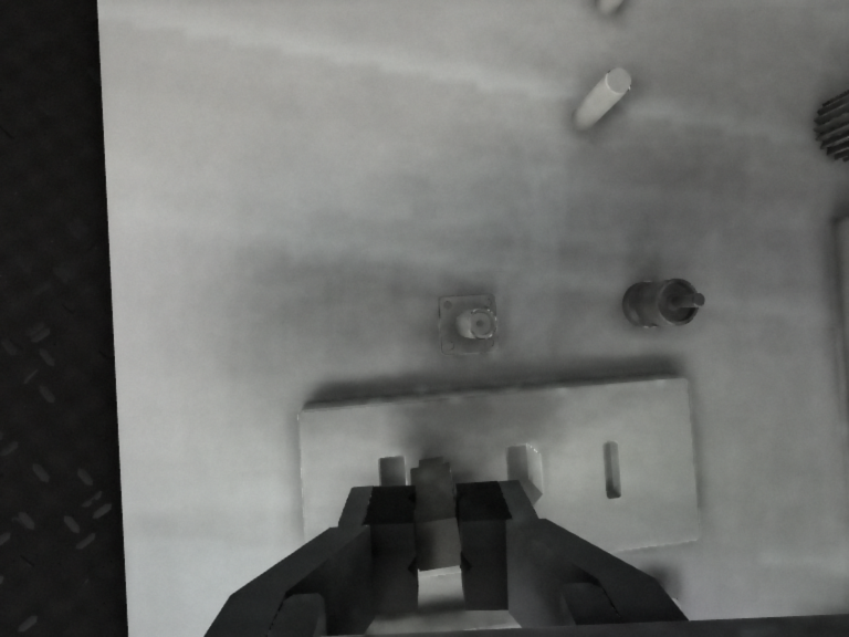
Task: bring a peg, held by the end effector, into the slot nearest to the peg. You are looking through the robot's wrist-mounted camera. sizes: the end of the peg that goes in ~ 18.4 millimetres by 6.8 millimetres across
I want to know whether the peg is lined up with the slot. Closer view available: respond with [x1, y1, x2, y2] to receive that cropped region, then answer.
[340, 400, 530, 590]
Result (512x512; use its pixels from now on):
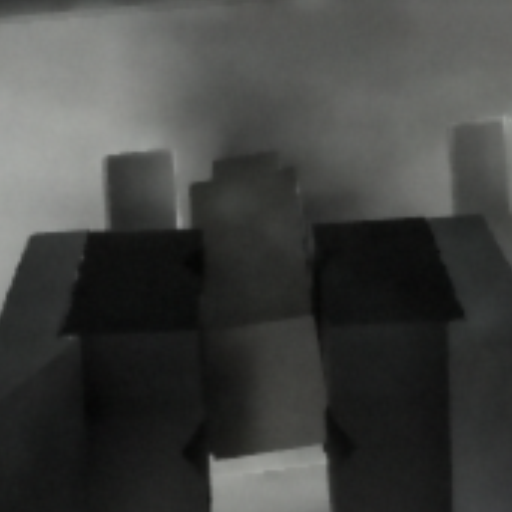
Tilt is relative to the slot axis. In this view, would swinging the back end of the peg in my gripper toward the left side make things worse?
Yes
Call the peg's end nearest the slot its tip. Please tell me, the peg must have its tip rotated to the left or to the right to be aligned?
To the left.
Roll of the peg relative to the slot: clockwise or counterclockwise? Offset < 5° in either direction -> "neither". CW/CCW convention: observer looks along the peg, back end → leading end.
counterclockwise
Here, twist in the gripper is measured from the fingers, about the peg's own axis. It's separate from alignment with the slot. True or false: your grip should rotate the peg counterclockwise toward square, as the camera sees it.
False
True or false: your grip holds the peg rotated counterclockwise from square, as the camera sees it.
True
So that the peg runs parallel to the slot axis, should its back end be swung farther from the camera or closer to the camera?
farther
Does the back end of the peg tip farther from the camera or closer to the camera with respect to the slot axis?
closer
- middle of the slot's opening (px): (145, 247)
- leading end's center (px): (260, 244)
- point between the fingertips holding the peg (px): (259, 294)
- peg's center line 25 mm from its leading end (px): (263, 383)
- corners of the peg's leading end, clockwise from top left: (212, 160), (278, 149), (308, 330), (242, 340)
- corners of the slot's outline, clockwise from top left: (102, 155), (176, 148), (187, 338), (113, 347)
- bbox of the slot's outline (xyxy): [102, 148, 187, 347]
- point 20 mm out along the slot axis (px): (151, 353)
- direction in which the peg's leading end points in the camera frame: [0.02, 0.04, 1.00]
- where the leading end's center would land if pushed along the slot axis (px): (257, 236)
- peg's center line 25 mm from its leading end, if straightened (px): (305, 386)
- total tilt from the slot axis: 7.4°
